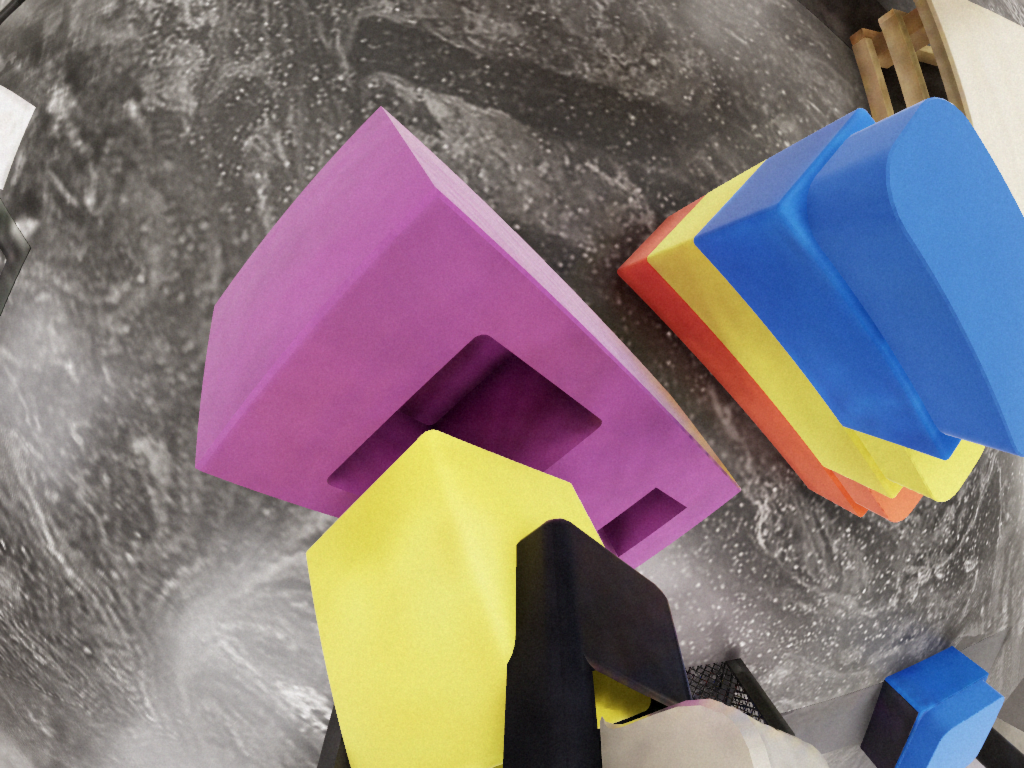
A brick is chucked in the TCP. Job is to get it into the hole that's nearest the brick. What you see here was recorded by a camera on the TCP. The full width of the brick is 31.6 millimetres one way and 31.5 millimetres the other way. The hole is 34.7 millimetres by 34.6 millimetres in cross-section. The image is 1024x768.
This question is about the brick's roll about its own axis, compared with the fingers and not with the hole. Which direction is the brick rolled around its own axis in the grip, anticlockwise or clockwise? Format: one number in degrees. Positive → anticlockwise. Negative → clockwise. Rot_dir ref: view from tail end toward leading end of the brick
0
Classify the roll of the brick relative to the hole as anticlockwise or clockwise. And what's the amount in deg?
Anticlockwise, 4°
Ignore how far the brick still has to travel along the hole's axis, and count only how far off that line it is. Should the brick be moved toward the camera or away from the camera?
toward the camera
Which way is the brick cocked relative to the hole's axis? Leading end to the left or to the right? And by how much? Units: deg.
0°
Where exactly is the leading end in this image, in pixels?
(441, 520)
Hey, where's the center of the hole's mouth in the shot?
(473, 452)
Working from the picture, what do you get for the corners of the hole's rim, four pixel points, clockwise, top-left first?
(322, 482), (482, 330), (605, 422), (468, 530)
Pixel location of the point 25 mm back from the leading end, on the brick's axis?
(495, 671)
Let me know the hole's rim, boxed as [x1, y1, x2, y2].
[322, 330, 605, 530]
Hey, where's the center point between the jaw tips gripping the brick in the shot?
(497, 631)
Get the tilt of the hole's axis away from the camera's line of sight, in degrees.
53°
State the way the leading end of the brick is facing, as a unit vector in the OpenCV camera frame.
[-0.35, -0.66, 0.66]
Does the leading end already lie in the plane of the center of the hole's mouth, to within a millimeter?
No
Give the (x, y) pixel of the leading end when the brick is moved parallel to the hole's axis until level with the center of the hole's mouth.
(427, 476)
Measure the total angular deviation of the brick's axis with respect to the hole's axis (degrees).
0°
